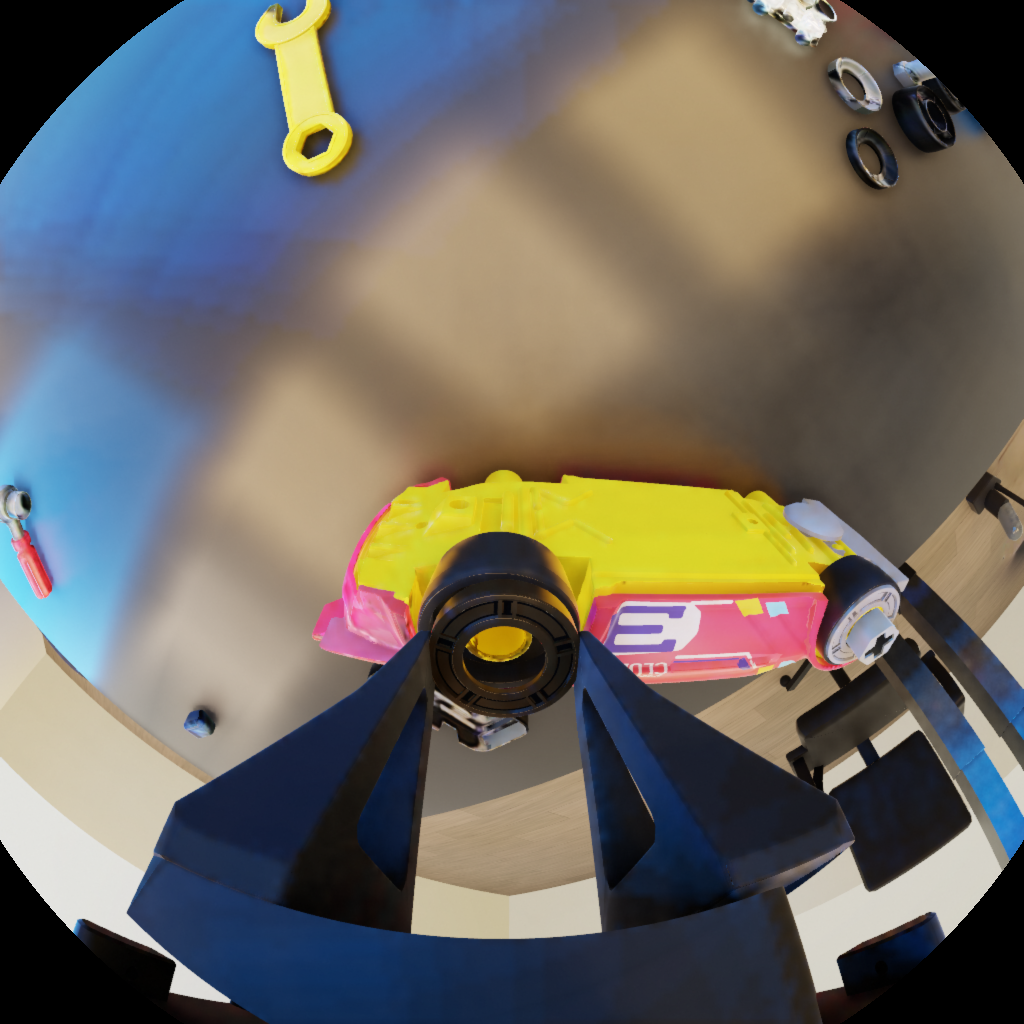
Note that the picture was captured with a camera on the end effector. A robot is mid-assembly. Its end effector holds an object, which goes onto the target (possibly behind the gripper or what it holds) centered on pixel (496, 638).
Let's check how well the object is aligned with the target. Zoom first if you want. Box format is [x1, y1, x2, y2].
[390, 550, 590, 750]
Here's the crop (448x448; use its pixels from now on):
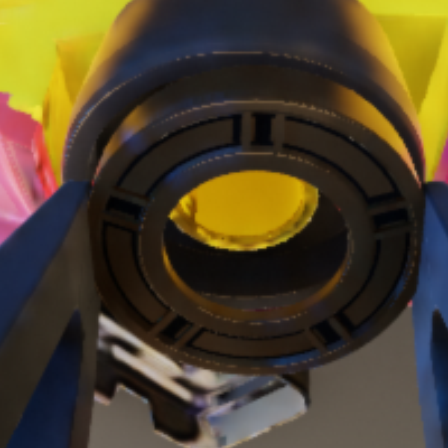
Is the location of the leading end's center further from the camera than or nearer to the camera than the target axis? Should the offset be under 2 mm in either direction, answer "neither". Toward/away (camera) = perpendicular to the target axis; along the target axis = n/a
nearer
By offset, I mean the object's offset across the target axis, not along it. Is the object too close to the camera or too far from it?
Too close
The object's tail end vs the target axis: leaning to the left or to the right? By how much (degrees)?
right, 1°
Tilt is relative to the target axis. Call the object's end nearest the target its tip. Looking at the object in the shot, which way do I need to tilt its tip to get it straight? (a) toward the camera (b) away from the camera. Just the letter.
a
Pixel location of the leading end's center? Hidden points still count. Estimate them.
[256, 209]
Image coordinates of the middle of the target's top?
[239, 199]
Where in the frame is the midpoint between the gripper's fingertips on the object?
[256, 224]
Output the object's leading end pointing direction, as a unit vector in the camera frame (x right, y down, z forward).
[-0.02, -0.27, 0.96]
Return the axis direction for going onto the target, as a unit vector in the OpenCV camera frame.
[0.00, -0.45, 0.89]
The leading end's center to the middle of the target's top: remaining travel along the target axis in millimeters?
7 mm
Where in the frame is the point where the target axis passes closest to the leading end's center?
[237, 237]
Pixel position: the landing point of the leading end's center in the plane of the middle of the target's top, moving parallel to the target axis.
[256, 171]
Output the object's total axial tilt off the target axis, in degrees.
11°
